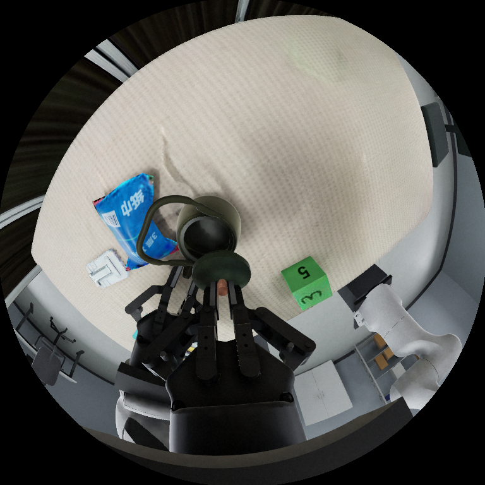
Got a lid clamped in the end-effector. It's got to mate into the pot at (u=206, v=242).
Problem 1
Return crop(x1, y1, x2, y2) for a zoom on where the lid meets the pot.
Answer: crop(160, 190, 300, 330)
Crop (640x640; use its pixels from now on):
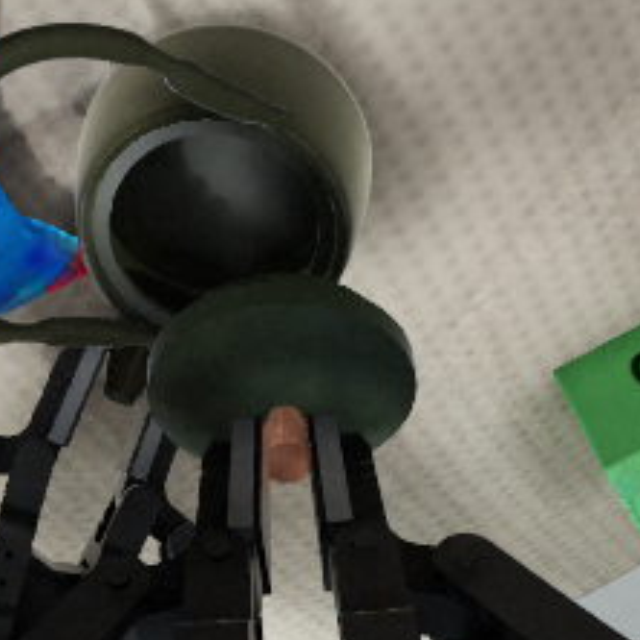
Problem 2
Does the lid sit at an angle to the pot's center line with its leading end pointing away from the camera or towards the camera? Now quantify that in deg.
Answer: towards, 13°
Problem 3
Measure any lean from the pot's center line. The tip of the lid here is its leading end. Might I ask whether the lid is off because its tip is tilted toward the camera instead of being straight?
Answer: Yes
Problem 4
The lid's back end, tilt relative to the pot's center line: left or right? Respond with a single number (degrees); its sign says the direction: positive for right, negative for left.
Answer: 2
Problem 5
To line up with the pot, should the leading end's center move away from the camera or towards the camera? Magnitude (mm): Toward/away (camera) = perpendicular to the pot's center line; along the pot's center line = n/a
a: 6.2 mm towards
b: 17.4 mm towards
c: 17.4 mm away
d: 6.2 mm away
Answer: b
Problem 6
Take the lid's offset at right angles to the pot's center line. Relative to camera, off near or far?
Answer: Far
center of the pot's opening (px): (211, 241)
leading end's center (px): (280, 355)
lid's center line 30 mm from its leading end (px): (285, 451)
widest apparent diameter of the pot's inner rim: 250 px
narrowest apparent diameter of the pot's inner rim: 225 px
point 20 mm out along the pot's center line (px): (206, 276)
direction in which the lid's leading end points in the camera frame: [-0.12, -0.63, 0.77]
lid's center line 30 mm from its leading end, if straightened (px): (282, 431)
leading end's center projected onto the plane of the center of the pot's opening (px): (279, 300)
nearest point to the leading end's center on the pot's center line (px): (203, 291)
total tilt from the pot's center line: 13°
